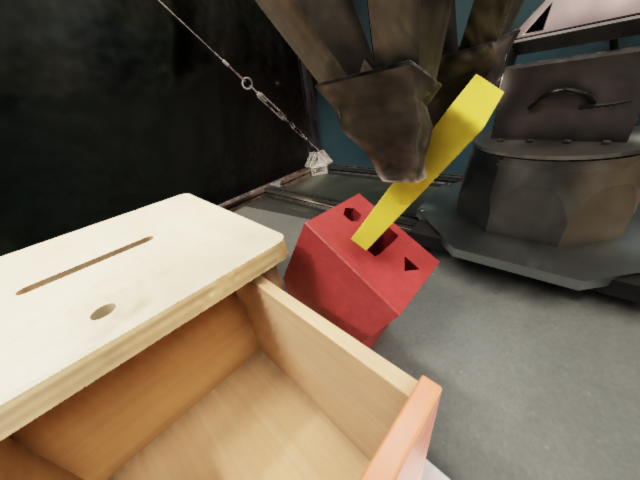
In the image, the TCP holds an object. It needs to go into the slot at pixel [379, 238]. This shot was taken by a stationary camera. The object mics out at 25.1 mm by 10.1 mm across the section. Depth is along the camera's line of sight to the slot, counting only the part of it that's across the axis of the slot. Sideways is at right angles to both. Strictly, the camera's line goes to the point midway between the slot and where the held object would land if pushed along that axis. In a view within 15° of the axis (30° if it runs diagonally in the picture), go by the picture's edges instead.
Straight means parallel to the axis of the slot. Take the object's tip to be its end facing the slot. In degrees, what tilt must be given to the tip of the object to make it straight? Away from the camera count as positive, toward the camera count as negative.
-12.8°
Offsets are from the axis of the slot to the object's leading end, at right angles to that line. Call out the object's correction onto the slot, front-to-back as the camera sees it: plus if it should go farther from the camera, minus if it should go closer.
+10 mm
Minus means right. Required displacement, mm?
-7 mm
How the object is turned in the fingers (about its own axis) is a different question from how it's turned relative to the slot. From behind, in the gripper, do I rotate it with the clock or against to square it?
with
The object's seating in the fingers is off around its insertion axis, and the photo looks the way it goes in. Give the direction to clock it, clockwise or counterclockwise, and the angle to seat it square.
clockwise, 10.8°
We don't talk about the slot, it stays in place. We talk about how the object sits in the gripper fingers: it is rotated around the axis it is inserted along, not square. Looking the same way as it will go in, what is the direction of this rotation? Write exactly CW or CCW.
CCW
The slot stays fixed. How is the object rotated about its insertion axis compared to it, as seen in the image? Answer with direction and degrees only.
counterclockwise 11.0 degrees
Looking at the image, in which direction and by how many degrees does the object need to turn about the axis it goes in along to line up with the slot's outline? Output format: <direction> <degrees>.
clockwise 11.0
